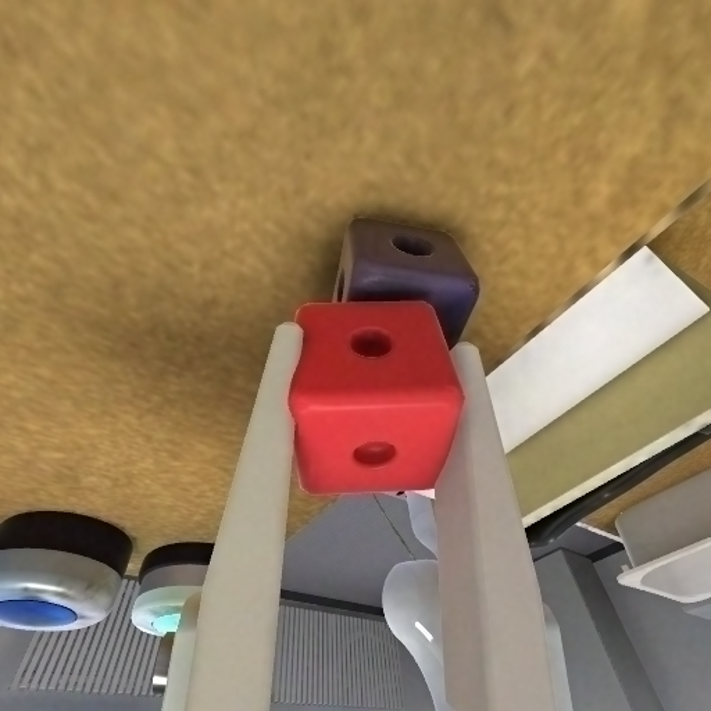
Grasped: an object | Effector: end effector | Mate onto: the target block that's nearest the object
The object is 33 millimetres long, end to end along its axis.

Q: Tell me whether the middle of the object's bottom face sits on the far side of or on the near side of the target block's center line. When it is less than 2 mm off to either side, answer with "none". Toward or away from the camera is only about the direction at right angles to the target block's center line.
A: none
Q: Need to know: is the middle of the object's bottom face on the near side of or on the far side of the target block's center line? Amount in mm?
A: 0.7 mm to the far side
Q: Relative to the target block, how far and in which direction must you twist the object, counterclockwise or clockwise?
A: Twist it 11° clockwise.
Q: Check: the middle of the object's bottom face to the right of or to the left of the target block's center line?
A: left
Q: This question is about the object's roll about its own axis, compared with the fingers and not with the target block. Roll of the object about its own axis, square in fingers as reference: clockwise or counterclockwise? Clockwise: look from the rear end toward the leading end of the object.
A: counterclockwise
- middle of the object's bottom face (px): x=363, y=349
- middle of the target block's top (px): x=405, y=331
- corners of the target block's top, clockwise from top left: x=357, y=268, x=485, y=287, x=442, y=380, x=335, y=369
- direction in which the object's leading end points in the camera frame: [-0.06, -0.66, 0.75]
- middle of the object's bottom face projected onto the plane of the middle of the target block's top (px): x=362, y=341
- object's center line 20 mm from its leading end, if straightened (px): x=369, y=405
